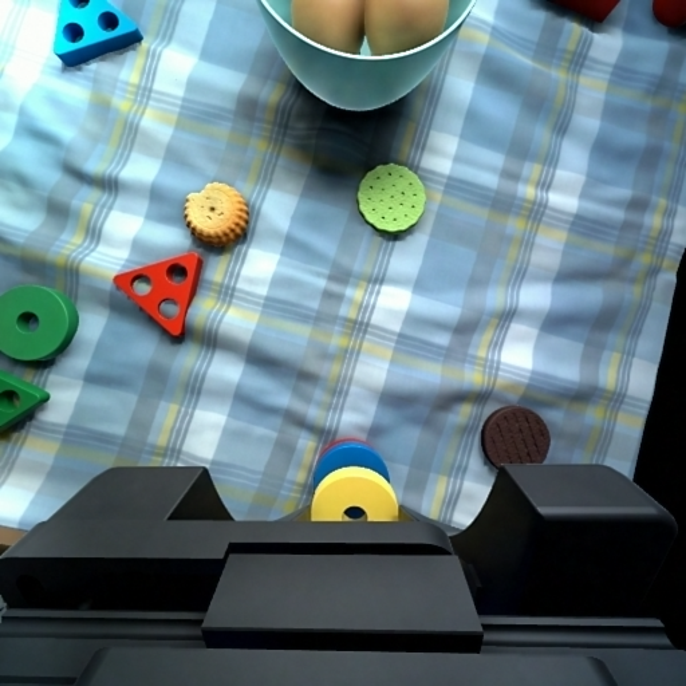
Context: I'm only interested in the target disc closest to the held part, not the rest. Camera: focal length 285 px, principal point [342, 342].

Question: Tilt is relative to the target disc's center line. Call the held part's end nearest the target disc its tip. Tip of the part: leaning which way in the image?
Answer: Right
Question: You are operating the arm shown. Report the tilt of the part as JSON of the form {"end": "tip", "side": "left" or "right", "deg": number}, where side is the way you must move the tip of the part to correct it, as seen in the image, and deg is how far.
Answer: {"end": "tip", "side": "left", "deg": 6}
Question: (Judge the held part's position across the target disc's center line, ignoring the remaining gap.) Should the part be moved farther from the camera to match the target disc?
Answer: No
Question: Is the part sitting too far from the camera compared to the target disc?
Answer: Yes
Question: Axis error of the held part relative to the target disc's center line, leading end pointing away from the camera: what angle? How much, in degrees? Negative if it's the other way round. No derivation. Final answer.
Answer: -5
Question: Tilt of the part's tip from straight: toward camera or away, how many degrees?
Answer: Toward, 5°
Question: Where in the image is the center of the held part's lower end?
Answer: [354, 507]
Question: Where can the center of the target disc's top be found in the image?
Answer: [351, 484]
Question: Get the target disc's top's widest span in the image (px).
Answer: 79 px
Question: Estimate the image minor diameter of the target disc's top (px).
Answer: 75 px
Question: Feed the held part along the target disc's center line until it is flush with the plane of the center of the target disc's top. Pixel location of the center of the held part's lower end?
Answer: [352, 492]
